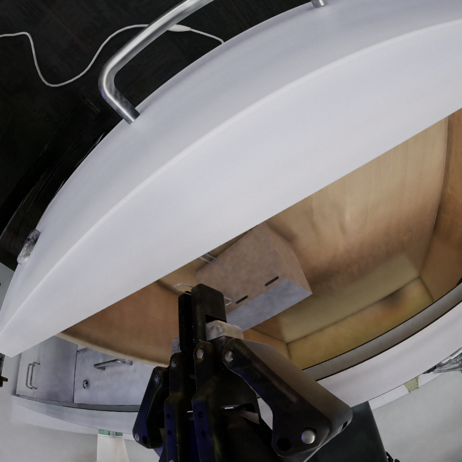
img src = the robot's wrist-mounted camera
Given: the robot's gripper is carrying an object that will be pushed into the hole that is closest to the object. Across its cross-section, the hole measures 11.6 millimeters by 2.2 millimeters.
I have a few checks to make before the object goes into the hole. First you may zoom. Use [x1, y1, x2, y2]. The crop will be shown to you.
[180, 240, 280, 340]
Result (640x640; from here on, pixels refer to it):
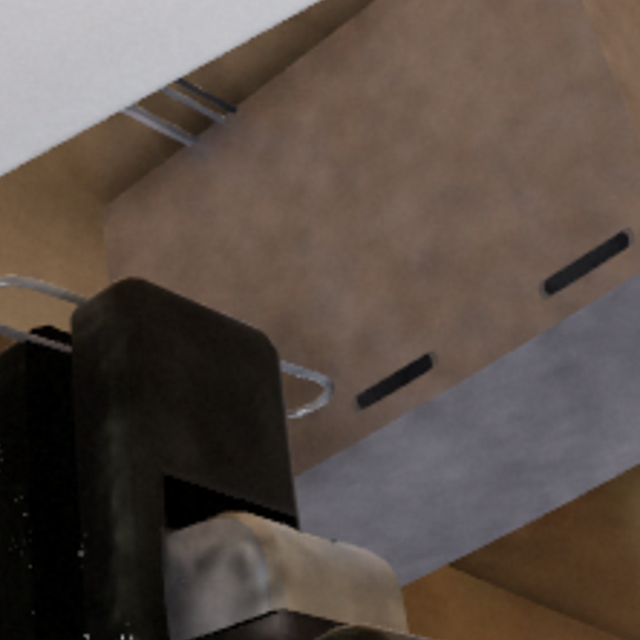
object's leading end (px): (319, 405)
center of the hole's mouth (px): (394, 382)
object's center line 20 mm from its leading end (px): (191, 367)
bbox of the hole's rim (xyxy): [357, 354, 431, 409]
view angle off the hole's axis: 43°
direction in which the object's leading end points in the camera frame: [0.66, 0.41, 0.64]
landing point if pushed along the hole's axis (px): (377, 425)
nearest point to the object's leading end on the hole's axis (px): (337, 361)

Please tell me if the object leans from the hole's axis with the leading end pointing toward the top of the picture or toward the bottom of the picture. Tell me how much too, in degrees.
2° up

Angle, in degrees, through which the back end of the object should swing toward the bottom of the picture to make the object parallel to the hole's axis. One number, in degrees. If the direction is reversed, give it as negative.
-2

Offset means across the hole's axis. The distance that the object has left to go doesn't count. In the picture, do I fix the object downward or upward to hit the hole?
Fix it upward in the picture.

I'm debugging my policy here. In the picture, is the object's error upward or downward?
Downward

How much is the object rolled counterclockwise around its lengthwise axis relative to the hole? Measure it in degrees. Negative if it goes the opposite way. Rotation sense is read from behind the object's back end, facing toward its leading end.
0

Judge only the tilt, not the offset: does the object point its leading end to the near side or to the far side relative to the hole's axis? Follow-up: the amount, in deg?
2° to the far side

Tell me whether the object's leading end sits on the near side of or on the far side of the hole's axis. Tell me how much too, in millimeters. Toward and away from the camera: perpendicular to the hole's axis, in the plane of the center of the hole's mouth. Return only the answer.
0.2 mm to the far side

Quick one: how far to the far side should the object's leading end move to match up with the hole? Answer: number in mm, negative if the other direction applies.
-0.2
